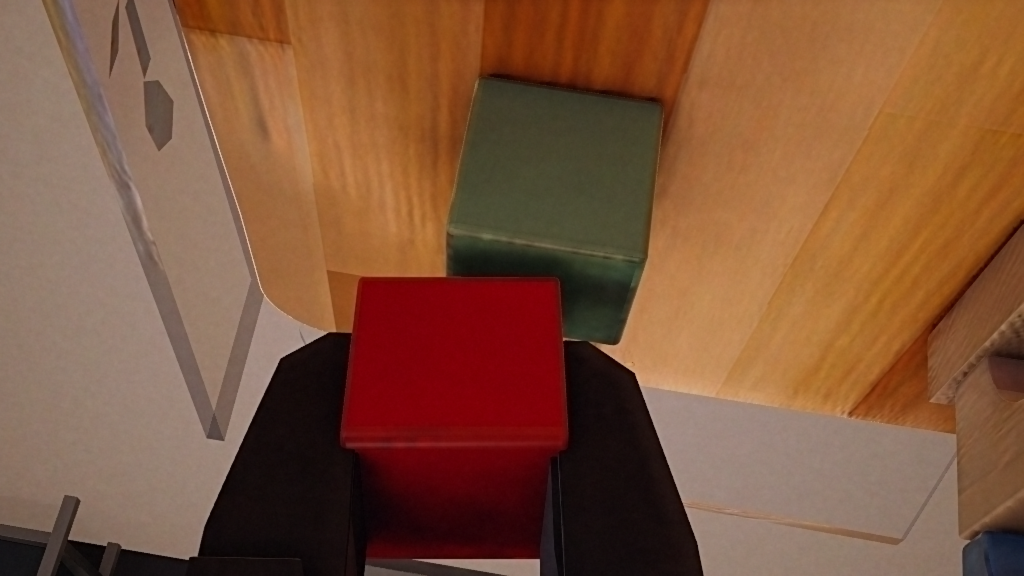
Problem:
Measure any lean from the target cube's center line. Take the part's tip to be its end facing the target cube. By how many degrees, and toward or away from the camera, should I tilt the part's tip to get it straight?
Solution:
16 degrees, toward the camera.

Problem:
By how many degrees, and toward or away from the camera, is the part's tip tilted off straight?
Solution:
16 degrees, away from the camera.

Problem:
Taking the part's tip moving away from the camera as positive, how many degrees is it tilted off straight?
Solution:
16°

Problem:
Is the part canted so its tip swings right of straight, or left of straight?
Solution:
Left

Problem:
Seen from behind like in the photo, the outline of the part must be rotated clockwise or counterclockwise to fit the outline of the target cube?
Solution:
clockwise

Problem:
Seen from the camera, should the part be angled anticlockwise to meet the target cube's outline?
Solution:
No

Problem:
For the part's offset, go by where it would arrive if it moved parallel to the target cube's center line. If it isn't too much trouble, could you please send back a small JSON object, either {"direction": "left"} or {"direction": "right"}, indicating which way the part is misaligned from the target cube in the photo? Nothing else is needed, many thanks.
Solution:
{"direction": "left"}
